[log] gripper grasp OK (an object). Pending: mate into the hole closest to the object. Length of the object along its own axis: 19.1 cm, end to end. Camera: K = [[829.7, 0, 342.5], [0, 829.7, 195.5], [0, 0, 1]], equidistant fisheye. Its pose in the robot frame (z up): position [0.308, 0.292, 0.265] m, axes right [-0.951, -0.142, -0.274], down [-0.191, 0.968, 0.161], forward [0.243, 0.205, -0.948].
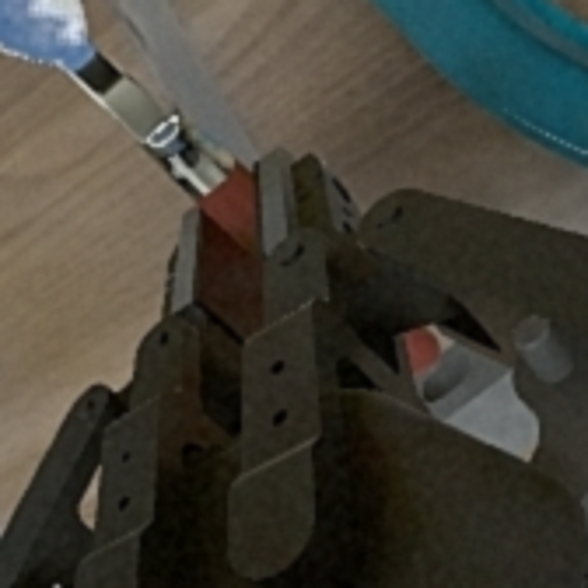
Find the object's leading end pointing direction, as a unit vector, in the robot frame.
[-0.47, 0.59, -0.65]
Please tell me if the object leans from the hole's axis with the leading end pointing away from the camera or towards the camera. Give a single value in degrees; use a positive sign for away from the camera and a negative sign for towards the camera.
+10
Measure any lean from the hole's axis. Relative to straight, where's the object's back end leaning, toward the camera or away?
It's leaning toward the camera.
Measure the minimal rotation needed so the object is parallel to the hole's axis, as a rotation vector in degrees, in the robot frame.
[2, 8, 6]
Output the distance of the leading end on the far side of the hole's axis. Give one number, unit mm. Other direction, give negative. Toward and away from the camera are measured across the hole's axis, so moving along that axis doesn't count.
-10
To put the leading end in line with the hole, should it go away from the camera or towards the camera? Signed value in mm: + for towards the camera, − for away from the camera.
-10
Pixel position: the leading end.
(421, 365)
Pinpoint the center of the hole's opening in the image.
(445, 378)
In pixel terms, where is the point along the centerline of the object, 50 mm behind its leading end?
(315, 272)
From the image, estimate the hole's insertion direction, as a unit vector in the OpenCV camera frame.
[0.67, 0.57, 0.48]
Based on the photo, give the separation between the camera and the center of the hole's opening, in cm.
24.5 cm
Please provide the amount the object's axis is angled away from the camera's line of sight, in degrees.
40 degrees
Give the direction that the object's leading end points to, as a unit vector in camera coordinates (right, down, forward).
[0.55, 0.56, 0.62]
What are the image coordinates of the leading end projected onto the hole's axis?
(404, 348)
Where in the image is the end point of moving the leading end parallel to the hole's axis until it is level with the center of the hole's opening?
(462, 395)
